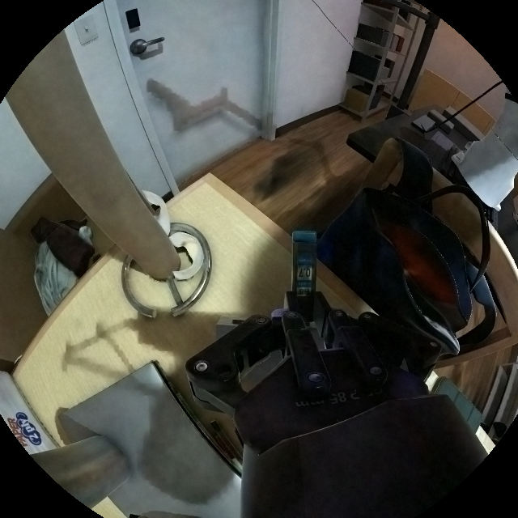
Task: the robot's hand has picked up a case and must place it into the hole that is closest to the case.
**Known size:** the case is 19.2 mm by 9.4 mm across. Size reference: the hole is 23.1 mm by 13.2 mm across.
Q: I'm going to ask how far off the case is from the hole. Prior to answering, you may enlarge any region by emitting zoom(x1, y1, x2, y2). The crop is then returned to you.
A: zoom(250, 220, 370, 340)
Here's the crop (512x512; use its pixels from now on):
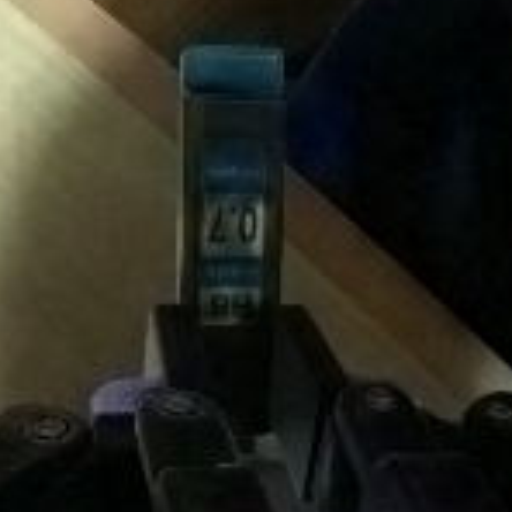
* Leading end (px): [221, 431]
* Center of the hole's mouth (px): [206, 444]
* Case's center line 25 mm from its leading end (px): [227, 306]
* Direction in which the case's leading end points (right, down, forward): [-0.01, 1.00, 0.01]
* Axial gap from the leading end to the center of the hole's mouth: 3 mm
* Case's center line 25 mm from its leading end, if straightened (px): [231, 306]
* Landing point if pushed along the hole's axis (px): [220, 446]
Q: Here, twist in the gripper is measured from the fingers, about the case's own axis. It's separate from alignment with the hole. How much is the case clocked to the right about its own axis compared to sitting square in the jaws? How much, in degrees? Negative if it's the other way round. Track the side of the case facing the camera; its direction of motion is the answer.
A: 0
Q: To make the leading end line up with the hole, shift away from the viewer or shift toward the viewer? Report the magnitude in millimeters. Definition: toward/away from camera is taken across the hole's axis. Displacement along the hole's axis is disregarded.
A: Unclear from this view: somewhere between 7 mm toward and 3 mm away. A closer look or another angle would help.
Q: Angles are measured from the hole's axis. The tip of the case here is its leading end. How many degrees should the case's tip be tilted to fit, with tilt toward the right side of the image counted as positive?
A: -2°
